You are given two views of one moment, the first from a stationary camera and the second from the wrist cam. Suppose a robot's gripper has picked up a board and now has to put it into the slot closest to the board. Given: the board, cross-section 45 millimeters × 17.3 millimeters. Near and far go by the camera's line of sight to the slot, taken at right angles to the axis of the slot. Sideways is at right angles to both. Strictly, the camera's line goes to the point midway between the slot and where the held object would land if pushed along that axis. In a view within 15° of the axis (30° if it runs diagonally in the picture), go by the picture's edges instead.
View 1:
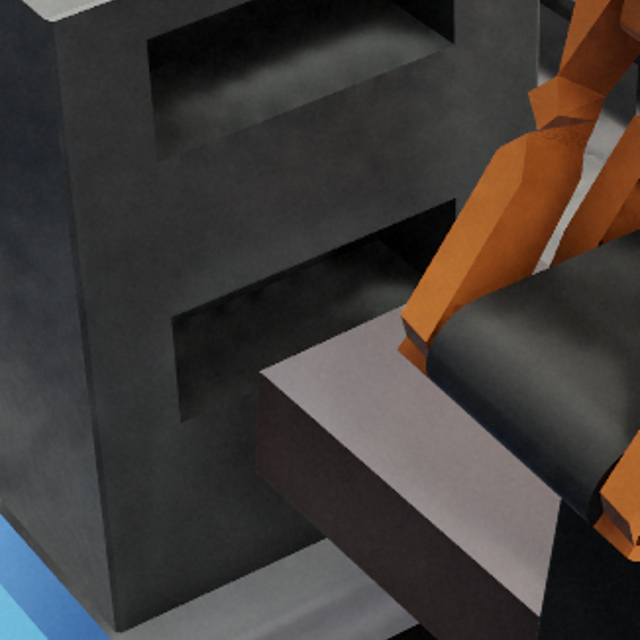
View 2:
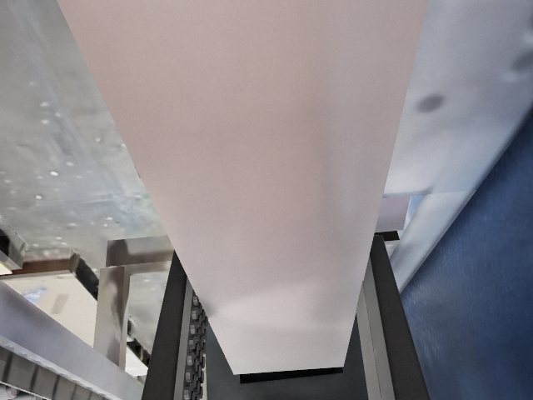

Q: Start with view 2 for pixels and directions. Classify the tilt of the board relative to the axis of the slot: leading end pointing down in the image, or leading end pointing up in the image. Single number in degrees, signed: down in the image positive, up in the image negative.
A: 4

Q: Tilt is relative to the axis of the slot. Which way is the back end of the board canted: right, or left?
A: It's canted left.

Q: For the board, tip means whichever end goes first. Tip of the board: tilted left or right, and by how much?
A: Right by 5°

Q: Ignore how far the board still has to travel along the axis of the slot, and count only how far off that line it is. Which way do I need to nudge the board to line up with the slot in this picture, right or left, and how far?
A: Right, 1.8 mm

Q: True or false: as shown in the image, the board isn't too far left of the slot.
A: False

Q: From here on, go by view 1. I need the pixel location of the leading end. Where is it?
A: [392, 358]

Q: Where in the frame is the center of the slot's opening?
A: [319, 309]

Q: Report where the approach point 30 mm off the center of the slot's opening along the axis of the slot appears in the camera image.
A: [448, 423]

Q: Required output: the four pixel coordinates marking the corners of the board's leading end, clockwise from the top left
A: [259, 371], [526, 248], [513, 347], [254, 471]

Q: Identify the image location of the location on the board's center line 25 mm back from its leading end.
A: [518, 463]

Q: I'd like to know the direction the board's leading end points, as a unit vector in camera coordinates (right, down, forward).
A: [-0.55, -0.52, 0.66]

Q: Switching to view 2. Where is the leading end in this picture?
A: [286, 349]

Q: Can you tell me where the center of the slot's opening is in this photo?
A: [289, 357]

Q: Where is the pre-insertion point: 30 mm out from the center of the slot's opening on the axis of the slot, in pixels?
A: [293, 339]

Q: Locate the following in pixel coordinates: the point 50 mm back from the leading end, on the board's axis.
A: [281, 302]

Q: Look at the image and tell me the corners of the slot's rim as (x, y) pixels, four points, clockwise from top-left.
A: [236, 341], [335, 331], [343, 372], [239, 384]

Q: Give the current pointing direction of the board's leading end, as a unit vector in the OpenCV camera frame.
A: [0.07, 0.58, 0.81]

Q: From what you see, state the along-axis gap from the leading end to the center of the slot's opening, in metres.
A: 0.0148 m

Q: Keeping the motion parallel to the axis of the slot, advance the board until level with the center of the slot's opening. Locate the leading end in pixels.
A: [285, 357]

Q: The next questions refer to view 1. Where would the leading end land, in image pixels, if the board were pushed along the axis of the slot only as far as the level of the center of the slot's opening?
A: [330, 304]

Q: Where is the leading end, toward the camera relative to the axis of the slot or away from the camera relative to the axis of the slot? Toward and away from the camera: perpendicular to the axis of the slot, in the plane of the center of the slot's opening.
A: away
